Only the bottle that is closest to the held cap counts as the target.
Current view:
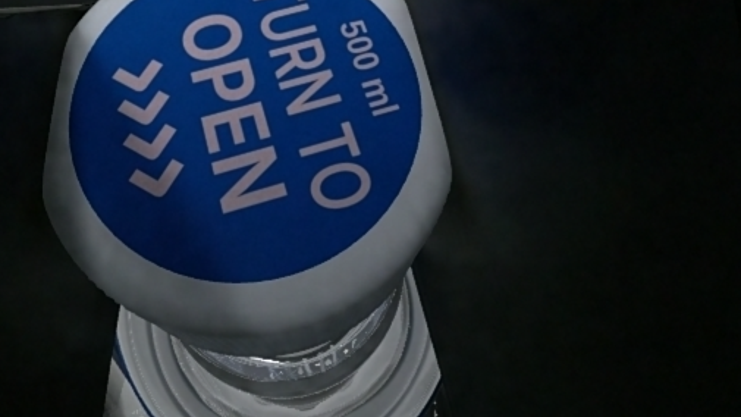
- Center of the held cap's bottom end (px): (262, 171)
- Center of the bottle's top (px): (277, 236)
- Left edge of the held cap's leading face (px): (95, 172)
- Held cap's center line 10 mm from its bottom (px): (253, 132)
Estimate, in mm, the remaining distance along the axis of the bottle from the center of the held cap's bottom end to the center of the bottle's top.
Can't tell exactly when looking along the axis: probably 2 to 13 mm. A side view would help.
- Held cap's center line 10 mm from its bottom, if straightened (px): (255, 139)
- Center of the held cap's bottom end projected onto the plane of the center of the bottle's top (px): (267, 195)
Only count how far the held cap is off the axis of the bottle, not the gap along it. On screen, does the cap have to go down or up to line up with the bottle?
Down
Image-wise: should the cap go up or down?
Down
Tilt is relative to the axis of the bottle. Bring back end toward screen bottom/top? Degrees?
Toward screen bottom, 3.5°
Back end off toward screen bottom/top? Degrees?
Toward screen top, 3.5°
